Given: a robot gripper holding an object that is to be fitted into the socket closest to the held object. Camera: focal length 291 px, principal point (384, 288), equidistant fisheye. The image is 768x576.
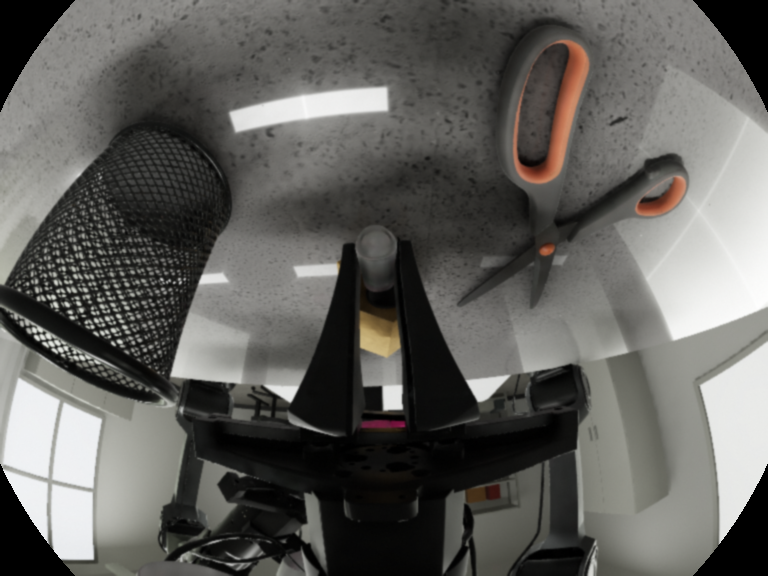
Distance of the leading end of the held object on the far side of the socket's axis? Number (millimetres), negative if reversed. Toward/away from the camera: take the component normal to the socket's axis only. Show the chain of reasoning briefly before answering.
Leading end at (379, 277), socket at (386, 291)
Gap along the axis ≈ 7.9 mm
Pushed straight in, it lands at (378, 287)
Its miss has a component of 3.4 px to the far side
Scale that way ≈ 1.66 px/mm
Offset = 3.4 / 1.66 = 2.0 mm
Answer: 2.0

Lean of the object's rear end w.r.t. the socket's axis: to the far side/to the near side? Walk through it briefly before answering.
Leading end at (379, 277)
30 mm back along its center line: (376, 246)
If it were straight, that would be at (382, 231)
The difference has a component of 13.8 px to the near side
At about 1.82 px/mm, that's 13.8 / 1.82 = 7.6 mm
Its rear end leans asin(7.6 / 30) = 15° that way, so its leading end points to the far side
Answer: Near side

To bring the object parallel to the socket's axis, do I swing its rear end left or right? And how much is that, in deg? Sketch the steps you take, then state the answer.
Leading end at (379, 277)
30 mm back along its center line: (376, 246)
If it were straight, that would be at (382, 231)
The difference has a component of 4.5 px left
At about 2.58 px/mm, that's 4.5 / 2.58 = 1.7 mm
Its rear end leans asin(1.7 / 30) = 3° that way, so its leading end points right
Answer: 3° right

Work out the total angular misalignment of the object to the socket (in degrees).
15
